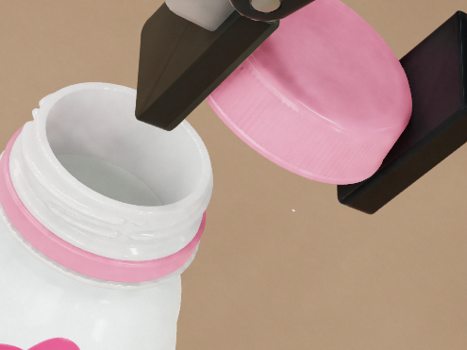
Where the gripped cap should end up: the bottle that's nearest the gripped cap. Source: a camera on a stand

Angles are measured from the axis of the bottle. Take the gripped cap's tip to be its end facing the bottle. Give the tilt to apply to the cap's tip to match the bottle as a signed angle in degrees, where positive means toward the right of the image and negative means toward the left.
+10°
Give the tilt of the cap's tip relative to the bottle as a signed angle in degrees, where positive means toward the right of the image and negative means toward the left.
-10°
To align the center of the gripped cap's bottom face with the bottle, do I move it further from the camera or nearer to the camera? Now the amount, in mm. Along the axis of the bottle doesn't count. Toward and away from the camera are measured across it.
Further, 0.1 mm
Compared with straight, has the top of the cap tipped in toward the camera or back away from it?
It has tipped 4 degrees back away from the camera.
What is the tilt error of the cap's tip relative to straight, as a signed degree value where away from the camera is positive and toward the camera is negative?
-4°
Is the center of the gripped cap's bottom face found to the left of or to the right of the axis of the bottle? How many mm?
Right, 22.3 mm
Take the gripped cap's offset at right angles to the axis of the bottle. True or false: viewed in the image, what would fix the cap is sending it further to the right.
False
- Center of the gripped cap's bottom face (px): [286, 96]
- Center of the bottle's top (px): [125, 145]
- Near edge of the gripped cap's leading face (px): [262, 156]
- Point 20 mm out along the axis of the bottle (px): [161, 66]
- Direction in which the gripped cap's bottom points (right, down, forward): [-0.50, 0.65, 0.57]
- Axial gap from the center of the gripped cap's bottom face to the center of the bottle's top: 26.3 mm
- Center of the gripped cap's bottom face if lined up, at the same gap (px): [173, 40]
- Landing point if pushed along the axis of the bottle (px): [233, 198]
